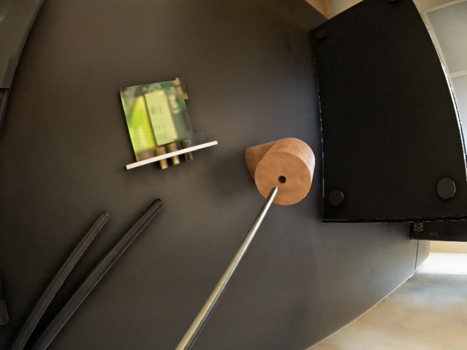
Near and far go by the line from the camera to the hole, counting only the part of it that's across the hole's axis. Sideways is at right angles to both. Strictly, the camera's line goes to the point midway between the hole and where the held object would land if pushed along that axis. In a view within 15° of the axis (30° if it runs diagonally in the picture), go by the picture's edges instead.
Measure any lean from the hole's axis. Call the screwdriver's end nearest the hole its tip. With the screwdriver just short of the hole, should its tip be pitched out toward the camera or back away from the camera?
Back away from the camera
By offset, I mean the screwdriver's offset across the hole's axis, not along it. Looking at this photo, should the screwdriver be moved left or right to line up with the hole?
It should be moved right.
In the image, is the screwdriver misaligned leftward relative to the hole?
Yes
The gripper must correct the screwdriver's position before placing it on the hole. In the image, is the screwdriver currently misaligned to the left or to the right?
To the left
